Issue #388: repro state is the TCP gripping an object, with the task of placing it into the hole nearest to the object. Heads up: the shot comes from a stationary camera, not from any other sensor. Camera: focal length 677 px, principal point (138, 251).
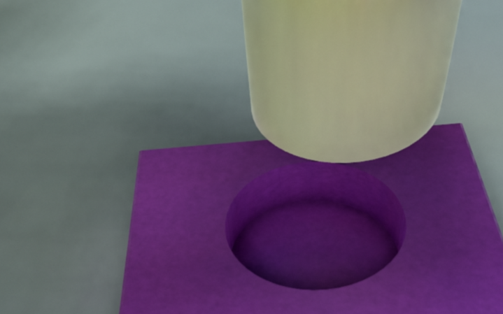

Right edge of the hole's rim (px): (406, 222)
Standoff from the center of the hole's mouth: 24.4 mm
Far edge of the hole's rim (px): (315, 161)
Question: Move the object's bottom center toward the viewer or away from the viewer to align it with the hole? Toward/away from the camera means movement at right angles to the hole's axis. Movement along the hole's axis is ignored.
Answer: Toward
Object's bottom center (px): (342, 112)
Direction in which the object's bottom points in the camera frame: [0.18, 0.65, 0.74]
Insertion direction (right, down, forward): [0.18, 0.65, 0.74]
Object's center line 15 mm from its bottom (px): (346, 36)
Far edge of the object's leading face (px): (342, 63)
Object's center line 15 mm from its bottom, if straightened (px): (346, 36)
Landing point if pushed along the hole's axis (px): (337, 210)
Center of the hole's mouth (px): (312, 220)
